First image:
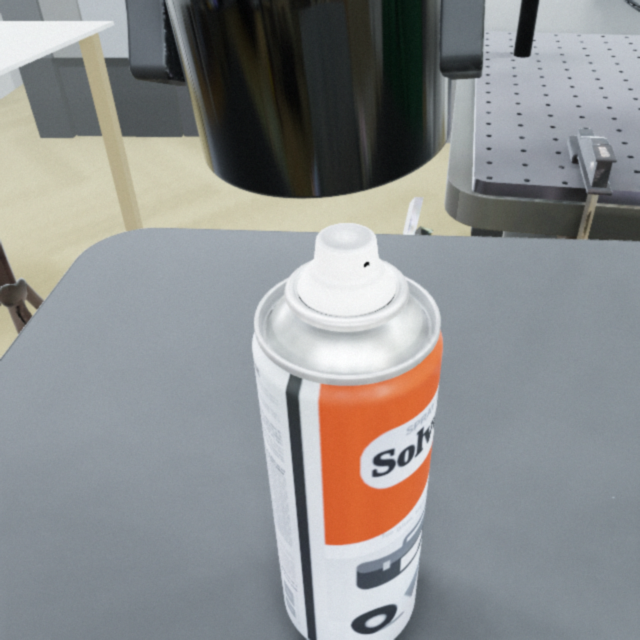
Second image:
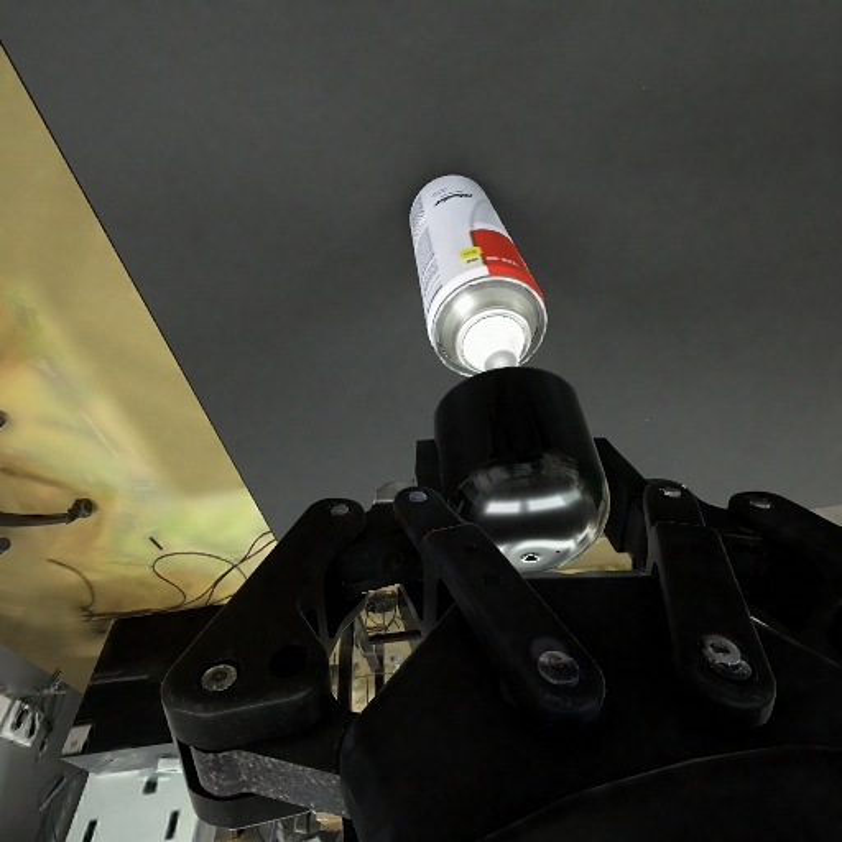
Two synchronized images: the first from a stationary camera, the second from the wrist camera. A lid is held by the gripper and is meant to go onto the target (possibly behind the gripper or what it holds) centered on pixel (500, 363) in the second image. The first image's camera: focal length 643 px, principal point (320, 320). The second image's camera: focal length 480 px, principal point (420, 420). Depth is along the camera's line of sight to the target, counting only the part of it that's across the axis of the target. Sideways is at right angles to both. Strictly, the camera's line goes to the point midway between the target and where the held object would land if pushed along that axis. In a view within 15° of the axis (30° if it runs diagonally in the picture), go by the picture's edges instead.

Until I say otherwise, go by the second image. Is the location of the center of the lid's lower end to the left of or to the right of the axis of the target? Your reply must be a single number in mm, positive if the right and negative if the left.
-4.8
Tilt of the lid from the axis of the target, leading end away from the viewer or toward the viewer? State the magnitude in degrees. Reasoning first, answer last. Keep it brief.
If it were straight, the lid would be seen about 44° from end-on
It's seen about 49° from end-on
Its rear end leans 49 - 44 = 5° away from the viewer, so its leading end points toward the viewer
=> Toward, 5°
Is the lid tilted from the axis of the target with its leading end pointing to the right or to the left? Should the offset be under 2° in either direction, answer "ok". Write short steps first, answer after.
Leading end at (505, 421)
50 mm back along its center line: (529, 549)
If it were straight, that would be at (542, 539)
The difference has a component of 16.0 px to the left
At about 3.55 px/mm, that's 16.0 / 3.55 = 4.5 mm
Its rear end leans asin(4.5 / 50) = 5° that way, so its leading end points to the right
=> Right
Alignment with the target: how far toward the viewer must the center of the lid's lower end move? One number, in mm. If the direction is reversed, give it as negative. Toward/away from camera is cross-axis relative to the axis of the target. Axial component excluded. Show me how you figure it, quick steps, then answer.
The second image: leading end at (505, 421), target at (500, 363)
The first image: leading end at (325, 131), target at (346, 236)
Let g be the gap along the axis, d the offset away from the second image's camera, and s the offset to the right in the second image
s ≈ -4.8 mm
In the second image it looks 20.1 mm out along the axis: 0.61 g + 0.79 d + 0.02 s = 20.1
In the first image it looks 22.3 mm out along the axis: 0.86 g - 0.5 d + 0.08 s = 22.3
Solving: g = 28.5 mm, d = 3.6 mm
=> 3.6
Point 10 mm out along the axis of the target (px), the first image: (345, 199)
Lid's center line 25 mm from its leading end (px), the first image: (311, 9)
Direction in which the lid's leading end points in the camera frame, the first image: [0.11, 0.73, 0.67]
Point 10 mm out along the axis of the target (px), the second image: (505, 379)
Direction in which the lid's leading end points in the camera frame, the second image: [-0.02, -0.74, 0.68]
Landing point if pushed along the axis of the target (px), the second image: (491, 374)
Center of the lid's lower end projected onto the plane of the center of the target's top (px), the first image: (328, 245)
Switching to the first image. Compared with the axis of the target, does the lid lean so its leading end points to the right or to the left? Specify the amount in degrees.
Right, 5°
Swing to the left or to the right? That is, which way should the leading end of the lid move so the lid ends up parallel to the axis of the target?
Left
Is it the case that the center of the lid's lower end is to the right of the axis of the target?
No
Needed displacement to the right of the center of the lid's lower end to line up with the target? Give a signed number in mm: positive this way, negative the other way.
4.3
